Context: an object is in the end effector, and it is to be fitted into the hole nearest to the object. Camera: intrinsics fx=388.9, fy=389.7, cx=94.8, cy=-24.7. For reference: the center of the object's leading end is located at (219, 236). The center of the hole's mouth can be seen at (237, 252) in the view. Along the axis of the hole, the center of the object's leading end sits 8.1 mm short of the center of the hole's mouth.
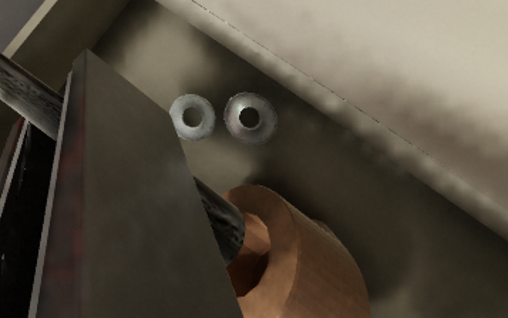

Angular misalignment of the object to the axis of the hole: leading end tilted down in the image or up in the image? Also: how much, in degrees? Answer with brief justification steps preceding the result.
Leading end at (219, 236)
50 mm back along its center line: (27, 93)
If it were straight, that would be at (26, 94)
The difference has a component of 0.9 px up in the image
At about 5.57 px/mm, that's 0.9 / 5.57 = 0.2 mm
Its tail end leans asin(0.2 / 50) = 0° that way
=> 0°
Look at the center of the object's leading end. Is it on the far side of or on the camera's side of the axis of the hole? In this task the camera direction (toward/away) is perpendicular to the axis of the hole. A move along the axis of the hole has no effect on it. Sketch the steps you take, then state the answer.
Leading end at (219, 236), hole at (237, 252)
Gap along the axis ≈ 8.1 mm
Pushed straight in, it lands at (248, 257)
Its miss has a component of 12.5 px towards the camera
Scale that way ≈ 3.84 px/mm
Offset = 12.5 / 3.84 = 3.3 mm
=> Camera's side
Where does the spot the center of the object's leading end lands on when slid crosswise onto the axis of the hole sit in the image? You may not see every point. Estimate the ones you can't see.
(209, 232)
